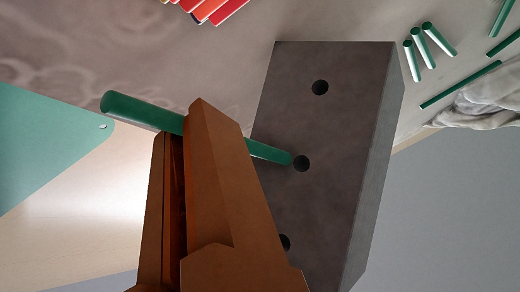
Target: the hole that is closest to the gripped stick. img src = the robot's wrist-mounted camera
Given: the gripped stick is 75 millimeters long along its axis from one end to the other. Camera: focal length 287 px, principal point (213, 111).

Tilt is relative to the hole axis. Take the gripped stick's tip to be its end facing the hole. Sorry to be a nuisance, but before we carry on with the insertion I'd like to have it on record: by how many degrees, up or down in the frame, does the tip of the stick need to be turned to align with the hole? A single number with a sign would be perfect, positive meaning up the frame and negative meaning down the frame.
+2°
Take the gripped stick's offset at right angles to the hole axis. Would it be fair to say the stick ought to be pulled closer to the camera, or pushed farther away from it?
pulled
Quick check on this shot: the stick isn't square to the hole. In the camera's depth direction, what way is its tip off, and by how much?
Toward the camera, 5°
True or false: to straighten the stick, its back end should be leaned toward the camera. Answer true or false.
true
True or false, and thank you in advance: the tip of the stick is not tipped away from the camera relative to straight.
True
